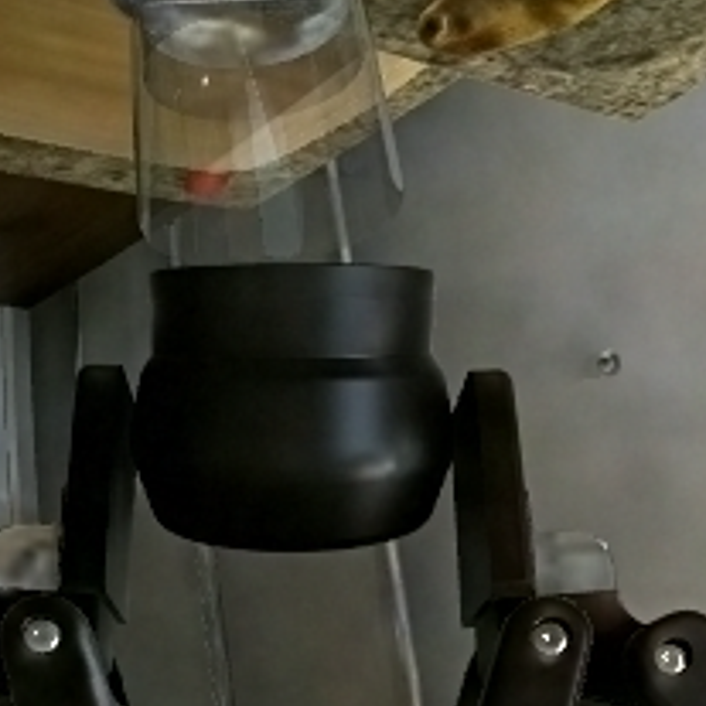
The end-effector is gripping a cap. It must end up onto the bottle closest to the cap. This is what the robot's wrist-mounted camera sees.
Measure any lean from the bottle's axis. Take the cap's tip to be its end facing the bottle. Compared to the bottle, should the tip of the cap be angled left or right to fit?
Left.

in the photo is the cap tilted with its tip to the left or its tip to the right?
right

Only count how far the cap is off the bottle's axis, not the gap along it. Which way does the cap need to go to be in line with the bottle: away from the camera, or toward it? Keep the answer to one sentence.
It needs to go toward the camera.

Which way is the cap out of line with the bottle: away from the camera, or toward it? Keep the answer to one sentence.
It is out of line away from the camera.

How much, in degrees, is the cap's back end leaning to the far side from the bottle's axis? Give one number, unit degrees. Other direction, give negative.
11.0

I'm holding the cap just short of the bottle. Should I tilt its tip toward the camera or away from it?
Away from the camera.

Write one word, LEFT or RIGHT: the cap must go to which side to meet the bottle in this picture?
LEFT

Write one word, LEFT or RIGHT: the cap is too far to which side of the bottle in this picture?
RIGHT

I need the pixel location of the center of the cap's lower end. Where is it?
[291, 276]

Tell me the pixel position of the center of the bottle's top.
[273, 226]

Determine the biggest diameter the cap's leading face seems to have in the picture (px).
287 px

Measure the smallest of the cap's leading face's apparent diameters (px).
23 px

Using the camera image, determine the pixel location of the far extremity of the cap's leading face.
[295, 285]

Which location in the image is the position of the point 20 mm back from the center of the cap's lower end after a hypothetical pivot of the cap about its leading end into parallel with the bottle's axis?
[308, 393]

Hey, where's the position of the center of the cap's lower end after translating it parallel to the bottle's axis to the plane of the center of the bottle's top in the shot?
[286, 233]
